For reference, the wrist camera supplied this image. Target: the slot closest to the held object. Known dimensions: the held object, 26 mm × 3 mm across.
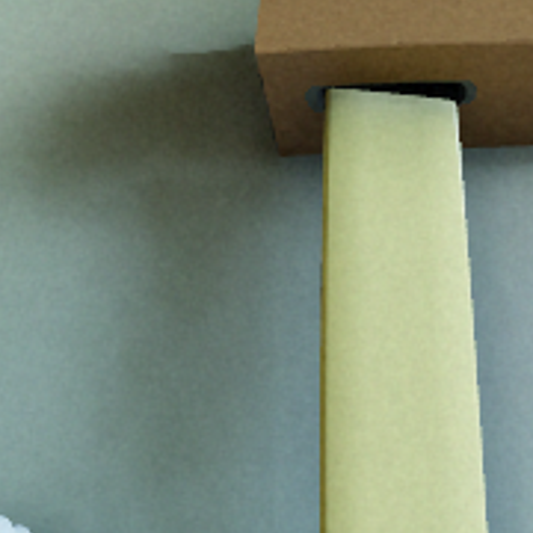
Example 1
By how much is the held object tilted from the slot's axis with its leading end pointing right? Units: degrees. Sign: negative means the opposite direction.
0
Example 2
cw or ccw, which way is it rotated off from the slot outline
cw
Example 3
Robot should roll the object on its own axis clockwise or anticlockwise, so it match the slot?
anticlockwise
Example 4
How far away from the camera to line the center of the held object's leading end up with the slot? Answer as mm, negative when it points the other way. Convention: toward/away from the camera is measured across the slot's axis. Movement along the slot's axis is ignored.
2
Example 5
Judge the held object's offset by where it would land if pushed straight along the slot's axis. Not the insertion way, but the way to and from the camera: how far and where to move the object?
2 mm farther from the camera
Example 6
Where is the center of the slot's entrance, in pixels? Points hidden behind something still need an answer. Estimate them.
(391, 95)
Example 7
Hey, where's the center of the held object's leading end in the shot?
(391, 98)
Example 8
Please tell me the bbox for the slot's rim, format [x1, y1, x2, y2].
[314, 80, 467, 110]
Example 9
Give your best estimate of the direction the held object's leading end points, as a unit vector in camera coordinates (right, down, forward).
[-0.04, -0.91, 0.41]
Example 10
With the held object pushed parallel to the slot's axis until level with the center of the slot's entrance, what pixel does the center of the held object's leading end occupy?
(391, 89)
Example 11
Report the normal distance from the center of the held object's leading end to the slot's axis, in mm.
2 mm
